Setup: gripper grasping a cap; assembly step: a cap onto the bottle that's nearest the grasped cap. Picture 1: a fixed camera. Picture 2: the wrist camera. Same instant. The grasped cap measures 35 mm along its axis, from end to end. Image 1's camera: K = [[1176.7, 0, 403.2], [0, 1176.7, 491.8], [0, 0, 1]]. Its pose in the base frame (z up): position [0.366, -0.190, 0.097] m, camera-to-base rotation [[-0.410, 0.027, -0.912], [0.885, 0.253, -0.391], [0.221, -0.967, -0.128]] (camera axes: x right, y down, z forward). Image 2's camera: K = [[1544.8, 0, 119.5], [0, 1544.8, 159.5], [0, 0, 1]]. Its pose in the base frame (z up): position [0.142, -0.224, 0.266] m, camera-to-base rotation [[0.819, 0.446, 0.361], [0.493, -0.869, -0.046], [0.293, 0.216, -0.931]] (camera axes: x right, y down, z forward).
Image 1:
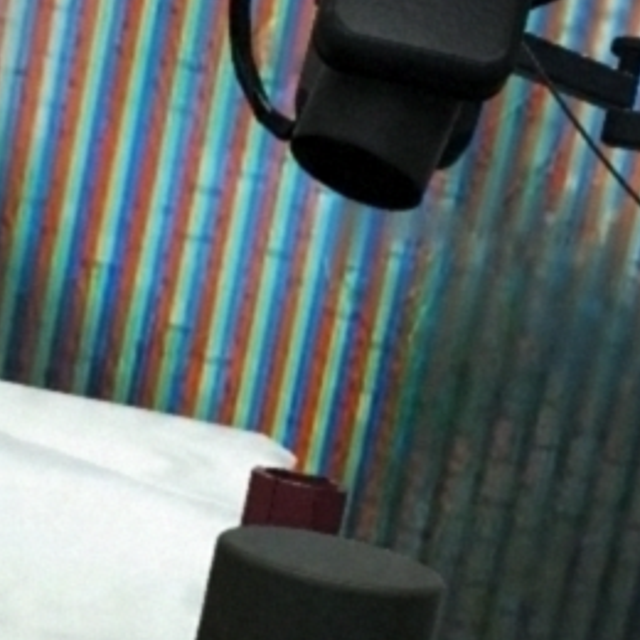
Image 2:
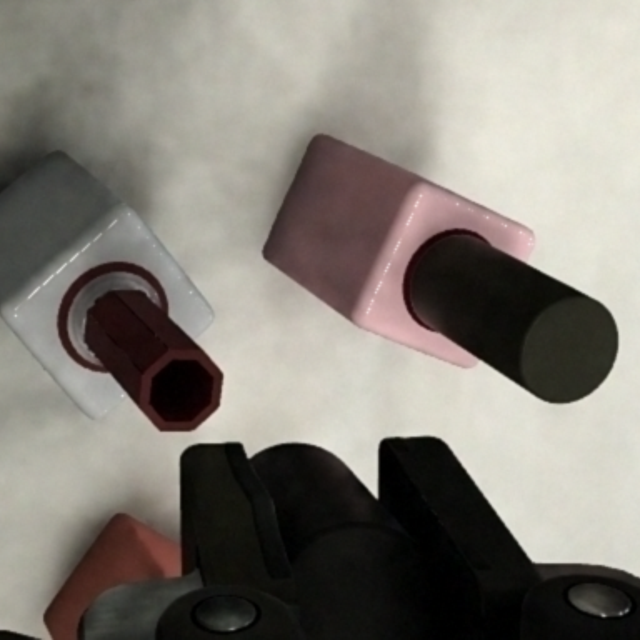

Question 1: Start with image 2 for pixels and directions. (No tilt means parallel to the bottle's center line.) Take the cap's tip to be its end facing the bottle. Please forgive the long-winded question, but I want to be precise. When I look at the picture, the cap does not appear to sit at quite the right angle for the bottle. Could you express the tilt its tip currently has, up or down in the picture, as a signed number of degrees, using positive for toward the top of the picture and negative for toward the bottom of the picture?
-10.9°
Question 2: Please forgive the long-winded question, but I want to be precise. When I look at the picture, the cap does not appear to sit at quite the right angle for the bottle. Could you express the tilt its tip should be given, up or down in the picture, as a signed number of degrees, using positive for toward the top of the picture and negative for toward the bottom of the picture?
+10.9°
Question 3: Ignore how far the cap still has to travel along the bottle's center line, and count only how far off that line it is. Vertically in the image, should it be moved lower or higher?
Higher
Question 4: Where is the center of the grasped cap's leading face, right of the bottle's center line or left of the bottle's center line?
right
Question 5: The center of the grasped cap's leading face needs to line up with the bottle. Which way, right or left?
left
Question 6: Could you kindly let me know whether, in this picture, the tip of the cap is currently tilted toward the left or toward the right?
The tip is tilted toward the right.
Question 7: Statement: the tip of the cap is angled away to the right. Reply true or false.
true
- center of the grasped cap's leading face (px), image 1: [354, 175]
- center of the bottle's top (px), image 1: [302, 478]
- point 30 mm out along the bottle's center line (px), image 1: [355, 235]
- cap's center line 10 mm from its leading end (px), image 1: [386, 101]
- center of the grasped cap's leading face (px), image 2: [292, 513]
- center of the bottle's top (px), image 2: [181, 390]
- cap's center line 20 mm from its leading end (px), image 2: [326, 565]
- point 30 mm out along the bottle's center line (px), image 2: [264, 479]
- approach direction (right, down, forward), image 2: [-0.29, -0.22, 0.93]
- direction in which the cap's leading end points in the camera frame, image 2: [-0.06, -0.04, 1.00]
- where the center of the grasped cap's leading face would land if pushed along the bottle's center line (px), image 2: [187, 400]
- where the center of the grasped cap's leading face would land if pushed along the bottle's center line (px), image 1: [289, 477]
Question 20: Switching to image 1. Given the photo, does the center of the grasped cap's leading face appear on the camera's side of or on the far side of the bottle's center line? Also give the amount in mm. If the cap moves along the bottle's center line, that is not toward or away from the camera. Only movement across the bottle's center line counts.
1 mm to the camera's side
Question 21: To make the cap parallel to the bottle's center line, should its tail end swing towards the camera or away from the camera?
towards
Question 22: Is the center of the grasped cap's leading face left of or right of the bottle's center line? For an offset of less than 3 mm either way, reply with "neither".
neither
